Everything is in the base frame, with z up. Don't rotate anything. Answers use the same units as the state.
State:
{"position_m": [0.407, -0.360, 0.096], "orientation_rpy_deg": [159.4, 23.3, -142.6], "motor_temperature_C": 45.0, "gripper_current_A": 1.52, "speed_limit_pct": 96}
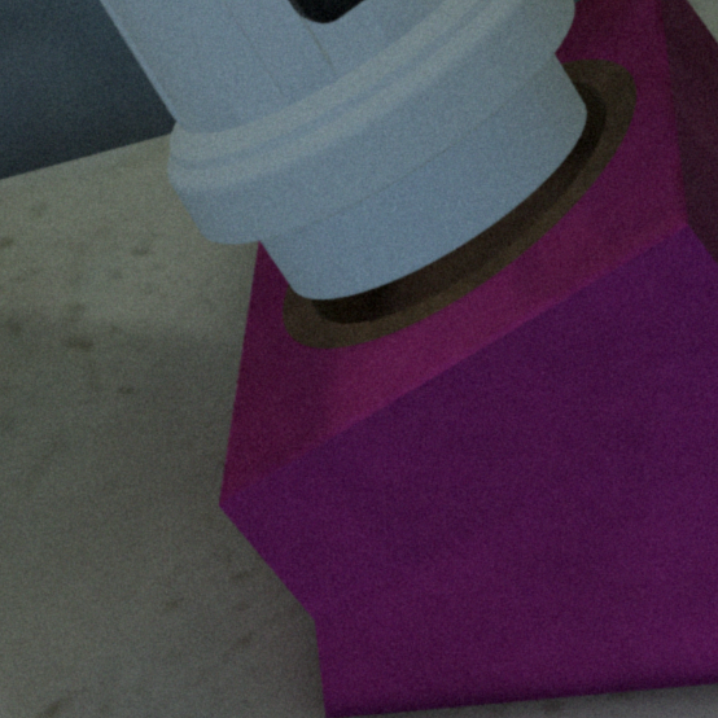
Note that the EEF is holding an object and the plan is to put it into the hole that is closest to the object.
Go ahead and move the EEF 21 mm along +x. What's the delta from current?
[0.021, 0.000, 0.000]
